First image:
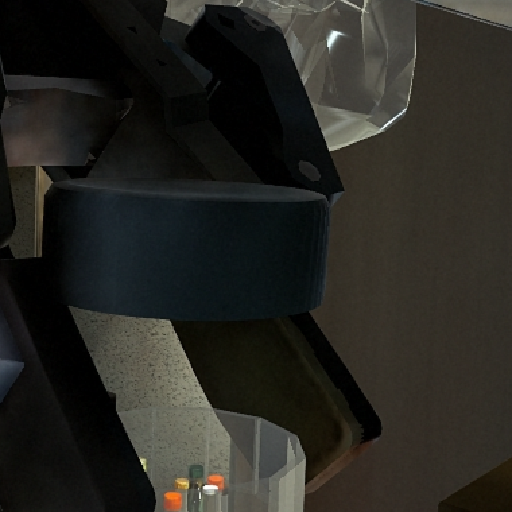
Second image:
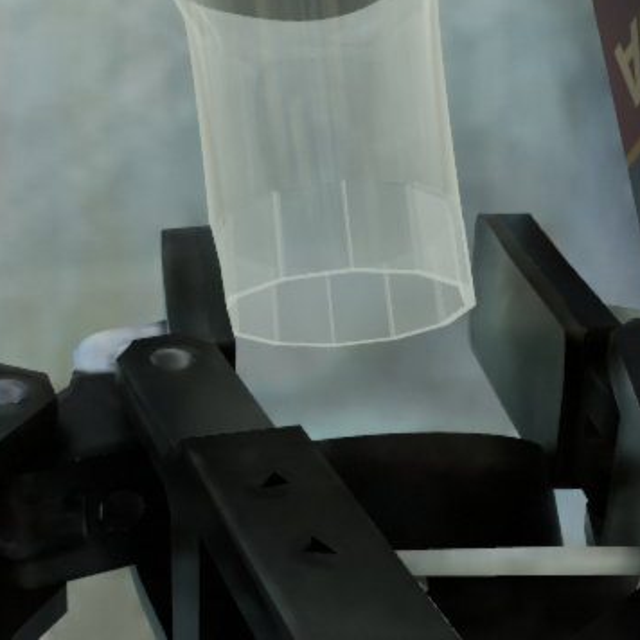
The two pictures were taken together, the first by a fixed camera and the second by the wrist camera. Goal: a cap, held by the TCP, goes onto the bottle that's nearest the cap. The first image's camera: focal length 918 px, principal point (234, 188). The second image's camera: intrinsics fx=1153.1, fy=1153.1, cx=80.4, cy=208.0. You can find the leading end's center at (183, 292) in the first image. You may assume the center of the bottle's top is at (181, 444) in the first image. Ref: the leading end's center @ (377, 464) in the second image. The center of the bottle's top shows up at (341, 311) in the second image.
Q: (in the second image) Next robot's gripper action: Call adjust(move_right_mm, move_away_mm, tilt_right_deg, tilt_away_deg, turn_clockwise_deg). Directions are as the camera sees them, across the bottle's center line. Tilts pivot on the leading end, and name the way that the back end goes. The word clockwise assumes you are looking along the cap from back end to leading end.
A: adjust(-2.5, 2.7, -1, 0, 0)
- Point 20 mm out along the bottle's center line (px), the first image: (186, 306)
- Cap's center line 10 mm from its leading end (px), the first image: (186, 223)
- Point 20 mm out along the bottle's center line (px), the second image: (356, 458)
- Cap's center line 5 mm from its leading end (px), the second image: (381, 503)
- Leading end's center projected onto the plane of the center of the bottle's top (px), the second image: (360, 304)
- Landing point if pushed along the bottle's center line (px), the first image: (177, 435)
